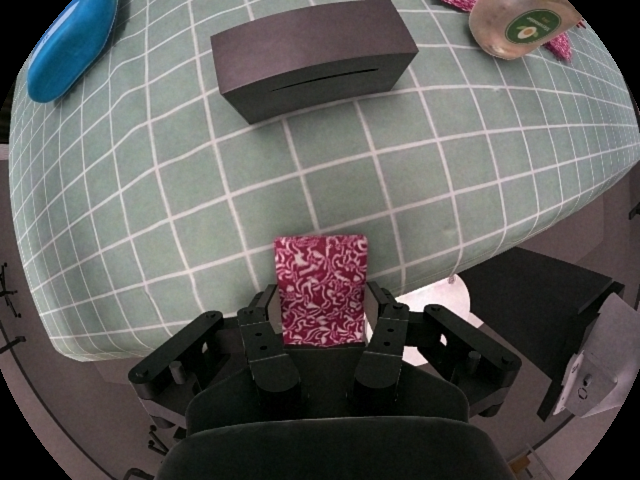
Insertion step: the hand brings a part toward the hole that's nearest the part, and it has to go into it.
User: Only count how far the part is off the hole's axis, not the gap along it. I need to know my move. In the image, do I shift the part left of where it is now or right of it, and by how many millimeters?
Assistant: Right of it, 26.1 mm

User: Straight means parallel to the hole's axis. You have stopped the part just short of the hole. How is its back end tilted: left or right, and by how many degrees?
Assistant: Left, 14°

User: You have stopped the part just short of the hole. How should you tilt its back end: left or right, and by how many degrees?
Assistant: Right, 14°

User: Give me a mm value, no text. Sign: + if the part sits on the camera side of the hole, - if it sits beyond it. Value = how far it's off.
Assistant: -25.9

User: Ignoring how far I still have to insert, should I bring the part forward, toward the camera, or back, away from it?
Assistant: I should bring it forward.

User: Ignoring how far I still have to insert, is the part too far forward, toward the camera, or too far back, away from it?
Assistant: It's too far back.

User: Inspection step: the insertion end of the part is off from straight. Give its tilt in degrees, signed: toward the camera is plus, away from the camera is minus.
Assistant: 4°

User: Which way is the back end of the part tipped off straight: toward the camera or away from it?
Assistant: The back end is tipped away from the camera.

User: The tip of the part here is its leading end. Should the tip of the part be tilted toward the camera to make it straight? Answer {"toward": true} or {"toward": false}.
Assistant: {"toward": false}
